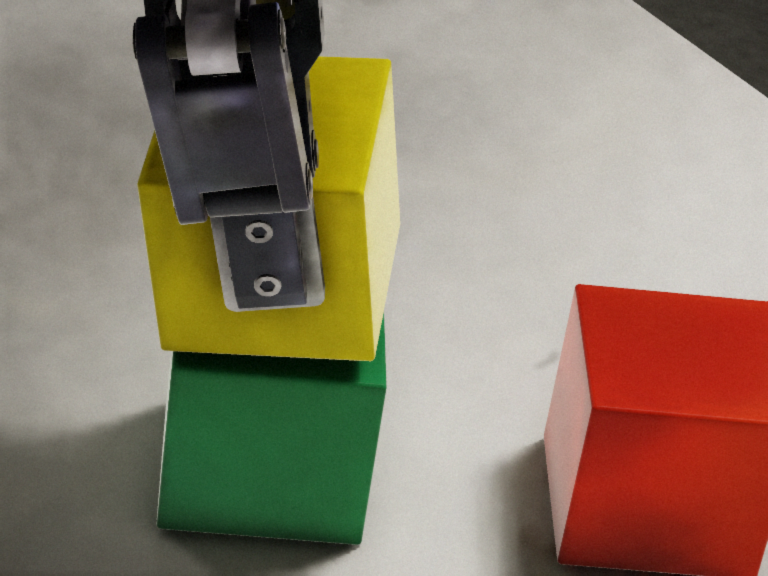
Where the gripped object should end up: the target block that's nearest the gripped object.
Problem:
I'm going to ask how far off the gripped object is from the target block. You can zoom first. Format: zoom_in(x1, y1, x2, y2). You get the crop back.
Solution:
zoom_in(80, 0, 540, 460)
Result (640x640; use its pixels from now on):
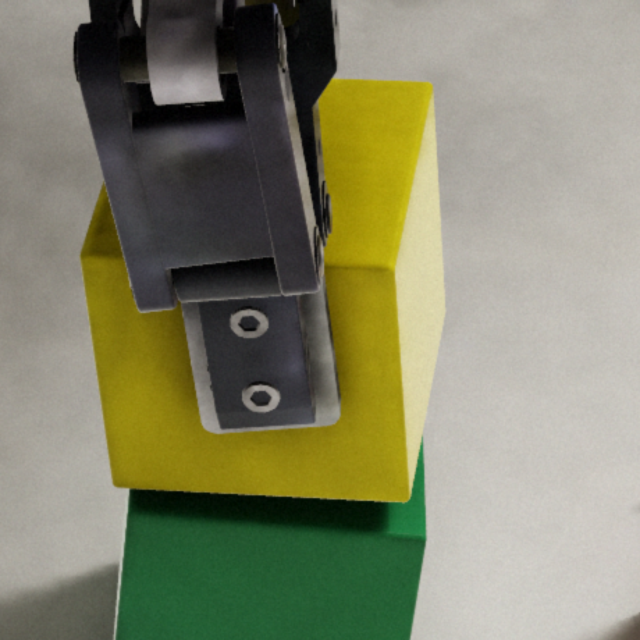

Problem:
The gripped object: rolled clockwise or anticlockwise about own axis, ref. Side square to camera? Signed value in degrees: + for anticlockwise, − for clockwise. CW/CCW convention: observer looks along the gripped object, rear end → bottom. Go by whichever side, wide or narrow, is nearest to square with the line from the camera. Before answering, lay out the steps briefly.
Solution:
Across its bottom, its midline runs from [139, 392] to [428, 405]
Square to the camera, that would run from [136, 413] to [429, 384]
So it's rolled about 13° clockwise
Final answer: -13

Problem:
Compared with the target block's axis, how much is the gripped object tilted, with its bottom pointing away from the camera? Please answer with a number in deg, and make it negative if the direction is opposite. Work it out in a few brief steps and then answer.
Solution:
If it were straight, the gripped object would be seen about 54° from end-on
It's seen about 49° from end-on
Its rear end leans 54 - 49 = 5° nearer to the camera, so its bottom points further from the camera
Final answer: +5

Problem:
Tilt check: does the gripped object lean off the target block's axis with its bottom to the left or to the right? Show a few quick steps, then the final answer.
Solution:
Bottom at [283, 398]
10 mm back along its center line: [278, 353]
If it were straight, that would be at [289, 350]
The difference has a component of 10.1 px to the left
At about 6.02 px/mm, that's 10.1 / 6.02 = 1.7 mm
Its rear end leans asin(1.7 / 10) = 10° that way, so its bottom points to the right
Final answer: Right

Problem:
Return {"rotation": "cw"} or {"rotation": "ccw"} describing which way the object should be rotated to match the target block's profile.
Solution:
{"rotation": "ccw"}

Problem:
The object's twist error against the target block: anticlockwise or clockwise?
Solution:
The twist error is clockwise.

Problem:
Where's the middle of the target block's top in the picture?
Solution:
[280, 435]

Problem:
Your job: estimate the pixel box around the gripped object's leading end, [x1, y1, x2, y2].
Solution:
[111, 299, 446, 505]

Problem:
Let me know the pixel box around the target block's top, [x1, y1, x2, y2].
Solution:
[126, 337, 428, 539]

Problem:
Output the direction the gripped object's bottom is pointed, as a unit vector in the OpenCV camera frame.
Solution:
[0.05, 0.75, 0.65]

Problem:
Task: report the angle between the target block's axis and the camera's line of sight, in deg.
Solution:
53°

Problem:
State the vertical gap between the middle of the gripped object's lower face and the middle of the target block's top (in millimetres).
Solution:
7.5 mm

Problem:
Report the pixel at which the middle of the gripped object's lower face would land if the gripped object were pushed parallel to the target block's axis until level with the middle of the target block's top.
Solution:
[278, 434]
